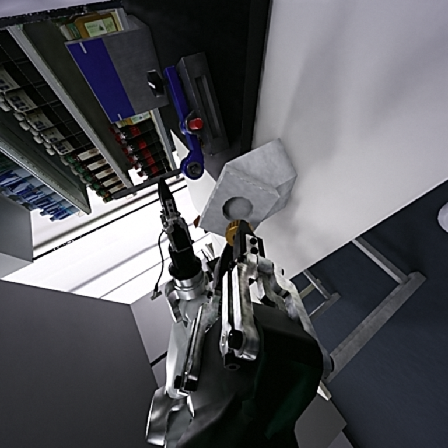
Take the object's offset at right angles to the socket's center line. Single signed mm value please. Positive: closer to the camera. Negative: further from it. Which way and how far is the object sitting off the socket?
-13.9
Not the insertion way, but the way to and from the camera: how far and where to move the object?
13.9 mm closer to the camera
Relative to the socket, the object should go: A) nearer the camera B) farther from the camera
A
